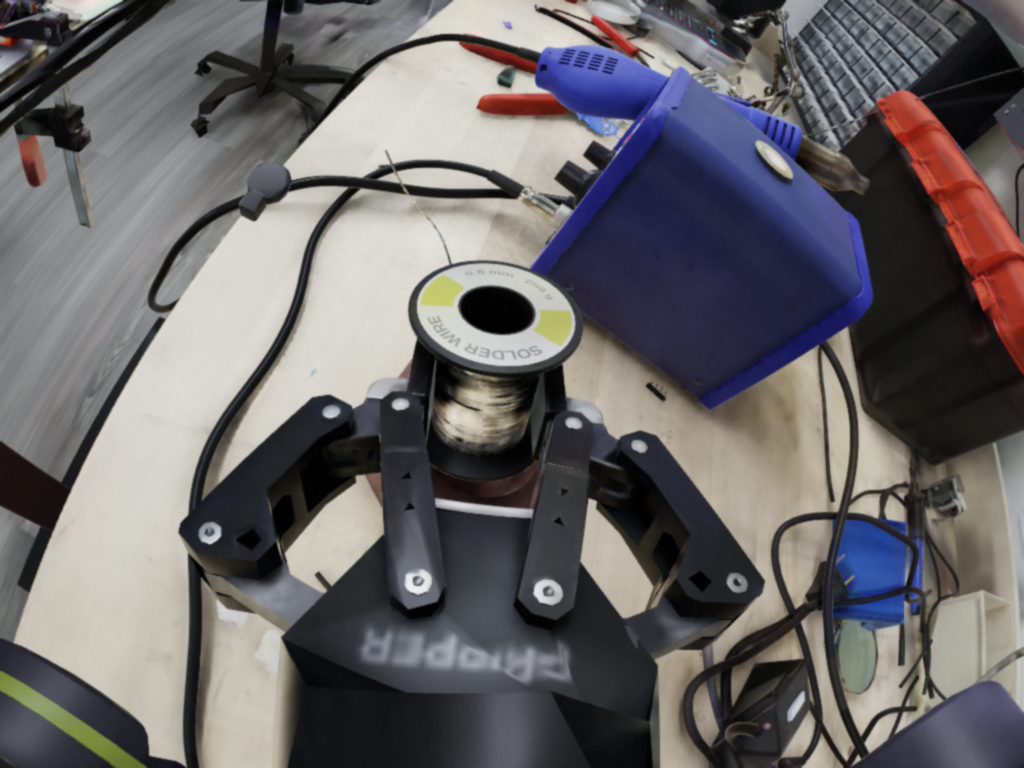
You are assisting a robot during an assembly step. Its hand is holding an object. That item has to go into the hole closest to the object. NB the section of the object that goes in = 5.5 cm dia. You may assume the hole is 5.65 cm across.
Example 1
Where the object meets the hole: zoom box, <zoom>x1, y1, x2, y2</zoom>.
<zoom>240, 100, 730, 590</zoom>
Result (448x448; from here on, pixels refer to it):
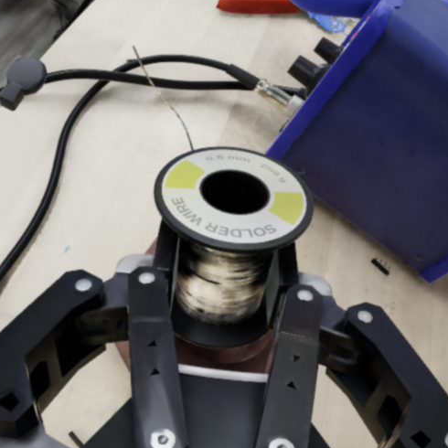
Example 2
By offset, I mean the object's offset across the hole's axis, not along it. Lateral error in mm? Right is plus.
-6 mm
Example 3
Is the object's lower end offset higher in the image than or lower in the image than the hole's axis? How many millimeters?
2 mm lower
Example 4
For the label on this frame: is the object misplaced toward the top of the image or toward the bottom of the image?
Bottom
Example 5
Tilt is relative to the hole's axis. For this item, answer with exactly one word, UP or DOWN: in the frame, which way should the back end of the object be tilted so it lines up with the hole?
DOWN
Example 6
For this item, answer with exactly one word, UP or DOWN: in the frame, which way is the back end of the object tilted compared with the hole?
UP
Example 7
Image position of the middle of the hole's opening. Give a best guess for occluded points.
(221, 300)
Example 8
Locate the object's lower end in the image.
(217, 293)
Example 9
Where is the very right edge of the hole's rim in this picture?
(278, 310)
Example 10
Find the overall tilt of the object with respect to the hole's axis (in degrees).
22
